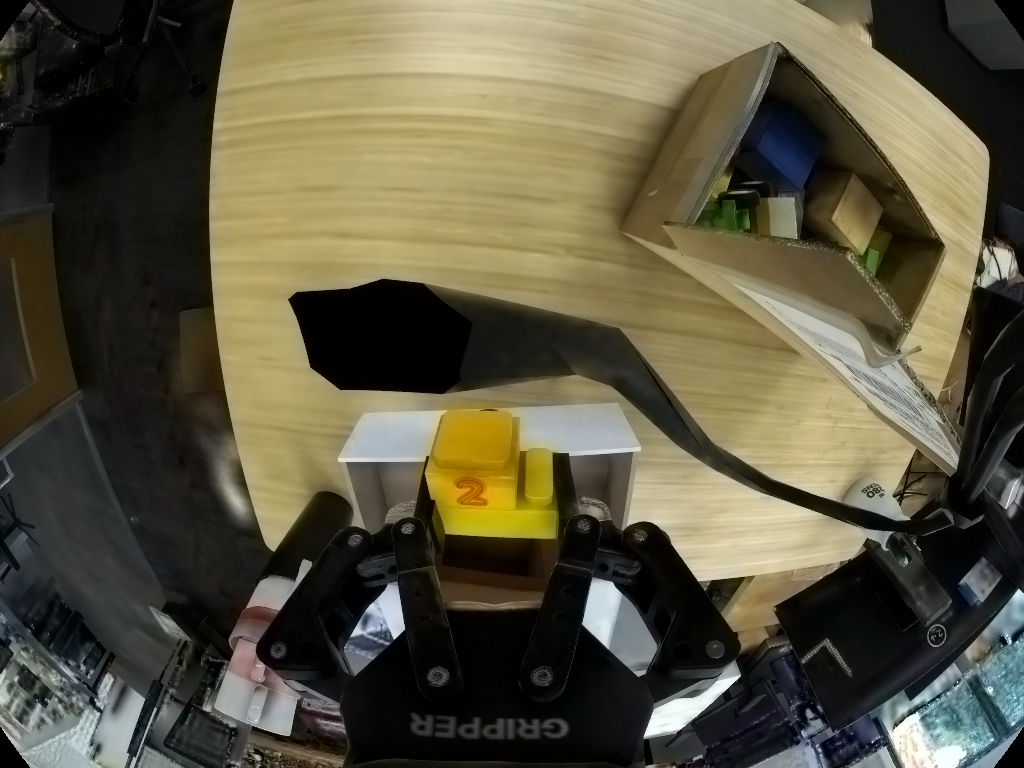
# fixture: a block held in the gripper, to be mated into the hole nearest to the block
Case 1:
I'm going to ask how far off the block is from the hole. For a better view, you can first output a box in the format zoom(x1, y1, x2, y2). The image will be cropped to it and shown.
zoom(350, 370, 620, 640)
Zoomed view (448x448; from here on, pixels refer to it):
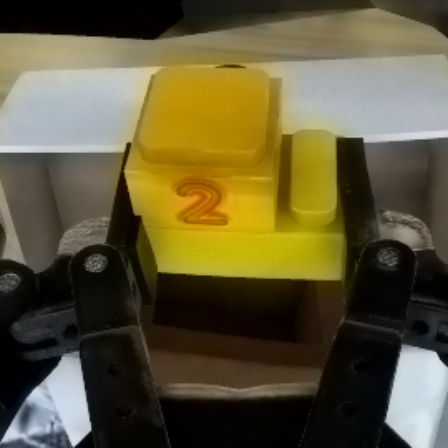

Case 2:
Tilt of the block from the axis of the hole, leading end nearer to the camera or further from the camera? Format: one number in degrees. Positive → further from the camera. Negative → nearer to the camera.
+15

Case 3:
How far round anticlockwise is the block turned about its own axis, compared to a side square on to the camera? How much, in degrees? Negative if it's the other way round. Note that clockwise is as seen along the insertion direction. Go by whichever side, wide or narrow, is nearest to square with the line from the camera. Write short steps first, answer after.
Across its leading end, its midline runs from (158, 222) to (341, 229)
Square to the camera, that would run from (157, 231) to (340, 220)
So it's rolled about 7° clockwise
So: -7

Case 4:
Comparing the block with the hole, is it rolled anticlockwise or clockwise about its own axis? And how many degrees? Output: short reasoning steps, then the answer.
Across its leading end, its midline runs from (158, 222) to (341, 229)
Matched to the hole, that would run from (157, 227) to (340, 223)
So it's rolled about 4° clockwise
So: Clockwise, 4°

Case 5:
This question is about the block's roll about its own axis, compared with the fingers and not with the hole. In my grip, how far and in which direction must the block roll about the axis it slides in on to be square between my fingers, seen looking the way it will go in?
4° counterclockwise

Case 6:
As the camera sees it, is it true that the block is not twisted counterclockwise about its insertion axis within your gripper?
Yes

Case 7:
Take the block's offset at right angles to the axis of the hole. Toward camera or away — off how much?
11.2 mm toward the camera.

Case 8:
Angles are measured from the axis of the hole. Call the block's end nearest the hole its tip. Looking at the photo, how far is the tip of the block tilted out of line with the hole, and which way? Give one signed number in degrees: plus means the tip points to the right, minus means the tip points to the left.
12°

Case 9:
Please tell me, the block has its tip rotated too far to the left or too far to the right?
Too far to the right.

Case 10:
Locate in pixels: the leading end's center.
(249, 227)

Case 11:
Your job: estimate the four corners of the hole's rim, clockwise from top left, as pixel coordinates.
(161, 243), (313, 266), (324, 345), (152, 324)

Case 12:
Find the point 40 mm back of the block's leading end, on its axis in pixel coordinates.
(242, 116)

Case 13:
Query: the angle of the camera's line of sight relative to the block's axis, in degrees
37°

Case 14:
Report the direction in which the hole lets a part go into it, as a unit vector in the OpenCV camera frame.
[-0.23, 0.89, 0.39]

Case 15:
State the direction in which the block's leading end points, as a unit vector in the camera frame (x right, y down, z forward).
[0.02, 0.80, 0.59]

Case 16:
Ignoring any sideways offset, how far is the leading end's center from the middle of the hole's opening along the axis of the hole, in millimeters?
36.1 mm

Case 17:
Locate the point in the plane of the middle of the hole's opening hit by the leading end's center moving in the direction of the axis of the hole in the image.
(222, 317)
